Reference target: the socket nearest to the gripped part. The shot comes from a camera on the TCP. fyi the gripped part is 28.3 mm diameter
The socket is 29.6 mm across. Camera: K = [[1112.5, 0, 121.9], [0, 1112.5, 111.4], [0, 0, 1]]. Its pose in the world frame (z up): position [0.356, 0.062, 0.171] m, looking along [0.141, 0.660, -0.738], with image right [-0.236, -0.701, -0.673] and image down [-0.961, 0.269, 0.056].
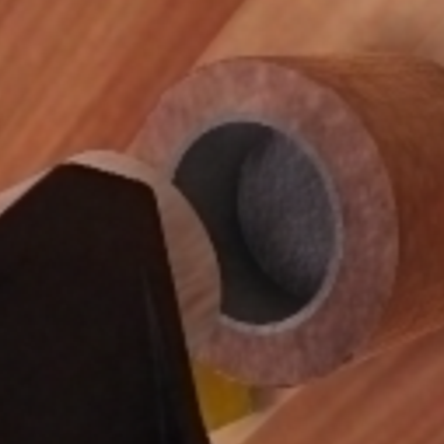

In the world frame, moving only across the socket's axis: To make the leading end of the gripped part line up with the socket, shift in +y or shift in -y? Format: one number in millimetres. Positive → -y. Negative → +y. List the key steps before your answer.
Move down in the image ≈ -1.1 mm, along [-1.00, 0.03, 0.00]
Move away from the camera ≈ 3.4 mm, along [0.03, 1.00, 0.00]
y: -1.1 × 0.03 + 3.4 × 1.0 = 3.4 mm
Answer: -3.4

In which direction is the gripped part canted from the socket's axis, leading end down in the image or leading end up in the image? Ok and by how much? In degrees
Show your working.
Leading end at (127, 257)
10 mm back along its center line: (74, 291)
If it were straight, that would be at (70, 270)
The difference has a component of 20.9 px down in the image
At about 8.64 px/mm, that's 20.9 / 8.64 = 2.4 mm
Its rear end leans asin(2.4 / 10) = 14° that way, so its leading end points up in the image
Answer: 14° up

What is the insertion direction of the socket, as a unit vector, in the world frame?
[0.00, 0.00, -1.00]

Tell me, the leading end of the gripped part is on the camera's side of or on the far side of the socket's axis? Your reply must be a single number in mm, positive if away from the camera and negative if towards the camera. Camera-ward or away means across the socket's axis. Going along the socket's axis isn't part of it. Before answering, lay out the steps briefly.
Leading end at (127, 257), socket at (246, 222)
Gap along the axis ≈ 29.6 mm
Pushed straight in, it lands at (266, 226)
Its miss has a component of 19.0 px towards the camera
Scale that way ≈ 5.6 px/mm
Offset = 19.0 / 5.6 = 3.4 mm
Answer: -3.4

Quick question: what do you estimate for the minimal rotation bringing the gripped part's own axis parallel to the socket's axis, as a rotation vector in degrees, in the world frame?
[2, 14, 0]

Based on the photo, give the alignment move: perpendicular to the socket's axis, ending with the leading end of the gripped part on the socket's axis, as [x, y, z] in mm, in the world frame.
[1.2, 3.4, 0.0]
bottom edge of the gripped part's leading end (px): (171, 362)
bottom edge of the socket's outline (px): (269, 324)
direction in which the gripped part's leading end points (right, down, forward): [0.62, -0.30, 0.72]
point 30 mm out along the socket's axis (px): (104, 254)
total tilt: 14°
